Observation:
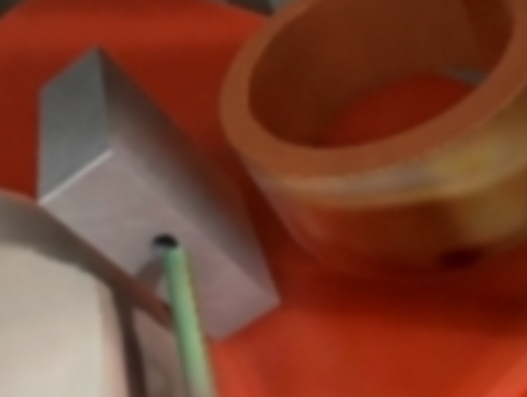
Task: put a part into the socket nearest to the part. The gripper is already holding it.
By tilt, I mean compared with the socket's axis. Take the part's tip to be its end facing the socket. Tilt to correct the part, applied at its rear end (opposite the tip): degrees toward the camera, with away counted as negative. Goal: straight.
13°
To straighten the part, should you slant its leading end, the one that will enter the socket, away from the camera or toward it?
away
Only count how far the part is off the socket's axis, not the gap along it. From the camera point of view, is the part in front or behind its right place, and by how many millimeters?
In front, 2.2 mm
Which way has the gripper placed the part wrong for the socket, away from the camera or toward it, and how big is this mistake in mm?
Toward the camera, 2.2 mm.
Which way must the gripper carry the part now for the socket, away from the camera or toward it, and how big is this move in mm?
Away from the camera, 2.2 mm.
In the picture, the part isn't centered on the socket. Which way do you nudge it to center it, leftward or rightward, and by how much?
Leftward, 2.7 mm
